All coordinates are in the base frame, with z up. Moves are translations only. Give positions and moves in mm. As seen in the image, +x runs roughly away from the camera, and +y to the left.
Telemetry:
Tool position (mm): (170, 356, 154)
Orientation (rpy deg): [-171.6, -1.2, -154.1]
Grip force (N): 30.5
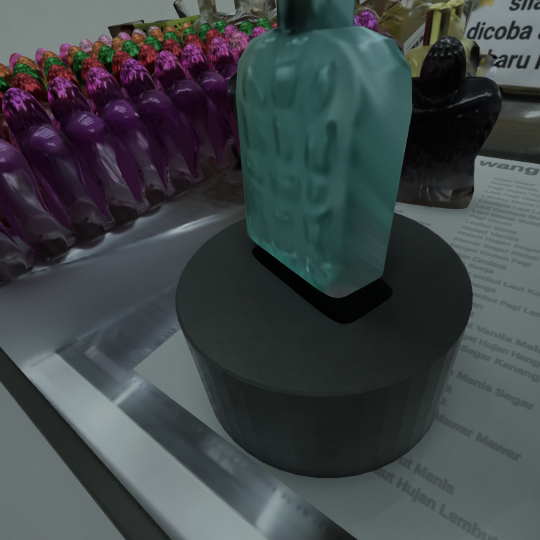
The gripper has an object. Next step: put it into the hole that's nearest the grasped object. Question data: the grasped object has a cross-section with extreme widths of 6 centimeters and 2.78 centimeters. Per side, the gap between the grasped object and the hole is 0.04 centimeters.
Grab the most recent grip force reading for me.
30.5 N
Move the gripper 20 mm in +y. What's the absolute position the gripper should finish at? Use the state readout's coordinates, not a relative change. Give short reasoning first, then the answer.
Now at (170, 356, 154)
Move by (0, 20, 0)
x: 170 + 0 = 170
y: 356 + 20 = 376
z: 154 + 0 = 154
Final answer: (170, 376, 154)
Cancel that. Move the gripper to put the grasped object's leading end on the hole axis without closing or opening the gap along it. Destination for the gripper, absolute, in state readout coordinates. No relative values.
(164, 354, 154)
